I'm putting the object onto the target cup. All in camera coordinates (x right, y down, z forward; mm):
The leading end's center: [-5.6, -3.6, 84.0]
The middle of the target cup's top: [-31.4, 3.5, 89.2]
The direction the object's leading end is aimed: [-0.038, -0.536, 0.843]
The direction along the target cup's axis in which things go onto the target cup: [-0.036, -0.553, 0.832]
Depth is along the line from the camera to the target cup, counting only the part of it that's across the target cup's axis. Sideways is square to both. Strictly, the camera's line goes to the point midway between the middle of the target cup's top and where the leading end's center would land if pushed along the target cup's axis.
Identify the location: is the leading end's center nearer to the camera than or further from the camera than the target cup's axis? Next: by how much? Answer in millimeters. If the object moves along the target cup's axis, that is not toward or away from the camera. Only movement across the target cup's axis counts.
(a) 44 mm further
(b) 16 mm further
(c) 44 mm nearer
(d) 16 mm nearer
d
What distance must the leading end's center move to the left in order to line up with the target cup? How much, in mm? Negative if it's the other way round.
22
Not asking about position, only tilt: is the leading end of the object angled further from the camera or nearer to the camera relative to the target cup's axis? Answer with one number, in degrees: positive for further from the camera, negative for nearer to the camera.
1
